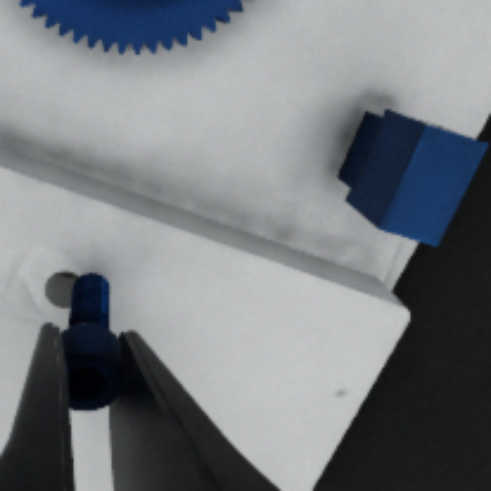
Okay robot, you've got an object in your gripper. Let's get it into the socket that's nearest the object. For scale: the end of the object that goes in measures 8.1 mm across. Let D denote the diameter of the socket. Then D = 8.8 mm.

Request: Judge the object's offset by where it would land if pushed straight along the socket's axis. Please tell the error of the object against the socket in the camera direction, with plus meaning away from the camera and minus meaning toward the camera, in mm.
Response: -2 mm
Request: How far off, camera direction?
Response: 2 mm too close to the camera.
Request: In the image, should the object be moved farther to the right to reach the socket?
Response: No
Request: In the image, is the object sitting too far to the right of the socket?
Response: Yes
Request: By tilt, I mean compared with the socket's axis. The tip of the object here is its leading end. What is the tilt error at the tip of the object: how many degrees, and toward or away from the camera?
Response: 4° toward the camera
